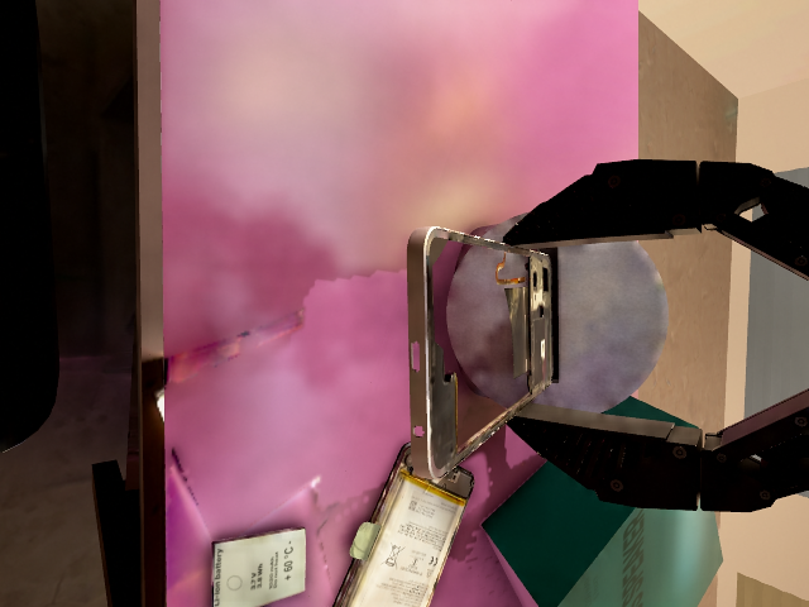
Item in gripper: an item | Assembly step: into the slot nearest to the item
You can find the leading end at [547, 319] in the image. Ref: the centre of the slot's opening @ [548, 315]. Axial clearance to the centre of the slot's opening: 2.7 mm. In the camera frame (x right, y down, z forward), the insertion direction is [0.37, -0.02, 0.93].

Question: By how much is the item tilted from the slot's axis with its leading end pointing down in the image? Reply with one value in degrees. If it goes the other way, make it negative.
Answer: -1
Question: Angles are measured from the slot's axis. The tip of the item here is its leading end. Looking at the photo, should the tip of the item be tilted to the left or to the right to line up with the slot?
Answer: To the left.
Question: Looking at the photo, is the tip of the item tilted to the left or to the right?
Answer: To the right.
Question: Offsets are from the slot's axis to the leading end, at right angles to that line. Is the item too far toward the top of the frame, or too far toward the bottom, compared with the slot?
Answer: Too far toward the bottom
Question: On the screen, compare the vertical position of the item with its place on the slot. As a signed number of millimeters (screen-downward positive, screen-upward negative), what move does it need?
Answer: -2.5 mm
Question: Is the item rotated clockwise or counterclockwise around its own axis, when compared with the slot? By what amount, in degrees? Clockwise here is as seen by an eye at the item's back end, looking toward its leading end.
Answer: 0°
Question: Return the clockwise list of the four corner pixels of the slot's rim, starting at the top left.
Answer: [537, 247], [557, 246], [559, 383], [538, 382]
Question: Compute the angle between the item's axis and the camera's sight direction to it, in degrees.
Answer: 13°
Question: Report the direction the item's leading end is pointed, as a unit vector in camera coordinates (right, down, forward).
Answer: [0.49, -0.03, 0.87]
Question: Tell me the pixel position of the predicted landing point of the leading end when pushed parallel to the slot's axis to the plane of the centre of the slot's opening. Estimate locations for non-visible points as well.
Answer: [547, 319]
